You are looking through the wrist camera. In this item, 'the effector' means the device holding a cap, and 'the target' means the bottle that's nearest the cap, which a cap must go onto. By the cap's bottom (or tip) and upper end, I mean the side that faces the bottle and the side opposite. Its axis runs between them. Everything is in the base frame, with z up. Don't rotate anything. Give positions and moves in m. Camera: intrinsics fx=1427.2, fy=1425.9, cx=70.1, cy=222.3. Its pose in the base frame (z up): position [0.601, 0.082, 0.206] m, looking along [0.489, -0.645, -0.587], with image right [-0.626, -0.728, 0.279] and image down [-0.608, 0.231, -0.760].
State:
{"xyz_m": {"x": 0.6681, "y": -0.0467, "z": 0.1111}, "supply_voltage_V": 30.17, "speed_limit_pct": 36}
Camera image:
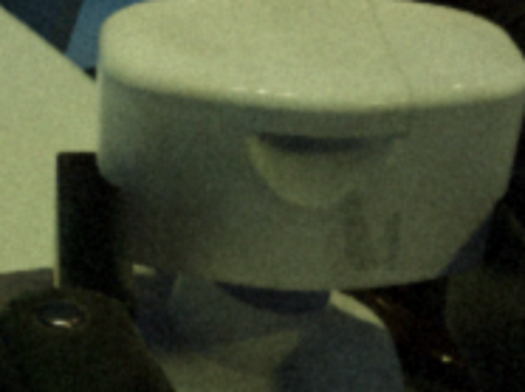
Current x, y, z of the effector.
{"x": 0.6681, "y": -0.0467, "z": 0.1111}
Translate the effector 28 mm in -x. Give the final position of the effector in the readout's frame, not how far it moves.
{"x": 0.6401, "y": -0.0467, "z": 0.1111}
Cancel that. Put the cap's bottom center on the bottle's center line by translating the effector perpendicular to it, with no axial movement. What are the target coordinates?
{"x": 0.6700, "y": -0.0492, "z": 0.1111}
